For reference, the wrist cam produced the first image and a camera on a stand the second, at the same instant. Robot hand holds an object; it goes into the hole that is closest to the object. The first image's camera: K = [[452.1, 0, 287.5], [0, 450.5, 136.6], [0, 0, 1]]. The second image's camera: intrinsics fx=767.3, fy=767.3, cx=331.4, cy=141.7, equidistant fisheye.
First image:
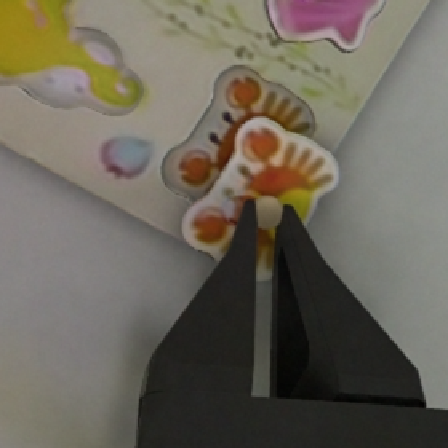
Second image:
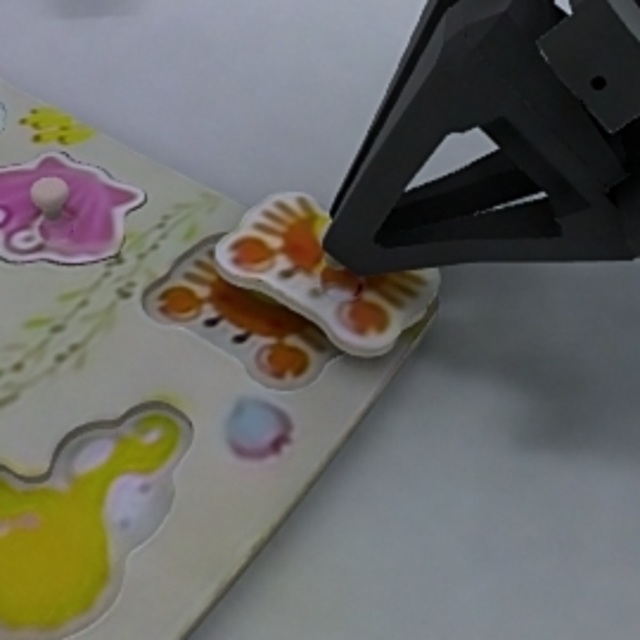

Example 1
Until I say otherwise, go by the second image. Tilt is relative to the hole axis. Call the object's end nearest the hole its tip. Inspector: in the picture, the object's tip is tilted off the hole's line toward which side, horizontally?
Left
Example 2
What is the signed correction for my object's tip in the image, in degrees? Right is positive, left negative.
5.5°
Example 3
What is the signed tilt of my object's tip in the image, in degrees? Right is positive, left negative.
-5.5°
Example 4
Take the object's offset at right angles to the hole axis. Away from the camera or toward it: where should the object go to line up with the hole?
Toward it
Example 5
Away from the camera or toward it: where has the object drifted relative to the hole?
Away from it
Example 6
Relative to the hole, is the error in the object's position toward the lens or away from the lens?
Away from the lens
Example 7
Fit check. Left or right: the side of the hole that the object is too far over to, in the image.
Right
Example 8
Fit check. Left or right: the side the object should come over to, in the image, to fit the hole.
Left
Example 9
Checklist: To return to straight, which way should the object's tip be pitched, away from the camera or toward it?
The tip should be pitched 2.1° toward the camera.
